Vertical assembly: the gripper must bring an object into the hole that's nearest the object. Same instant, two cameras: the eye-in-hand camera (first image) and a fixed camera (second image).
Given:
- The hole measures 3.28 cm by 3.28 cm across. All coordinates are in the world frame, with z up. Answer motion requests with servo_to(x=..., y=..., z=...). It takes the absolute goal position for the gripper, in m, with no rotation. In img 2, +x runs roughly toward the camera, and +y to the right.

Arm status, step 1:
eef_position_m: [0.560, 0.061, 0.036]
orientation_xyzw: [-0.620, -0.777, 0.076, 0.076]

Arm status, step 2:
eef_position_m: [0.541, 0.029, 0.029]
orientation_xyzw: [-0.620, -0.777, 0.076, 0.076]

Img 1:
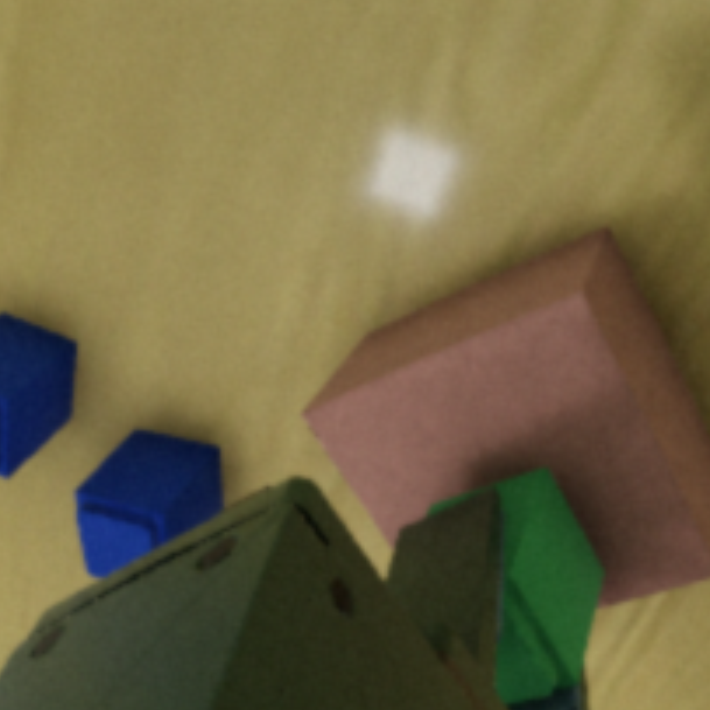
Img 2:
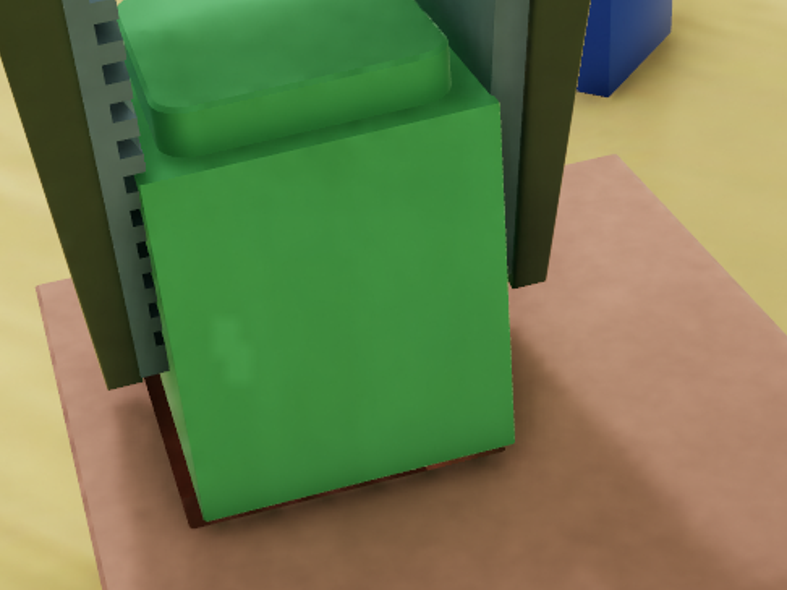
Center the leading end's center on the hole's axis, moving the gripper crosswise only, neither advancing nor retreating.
servo_to(x=0.540, y=0.028, z=0.029)
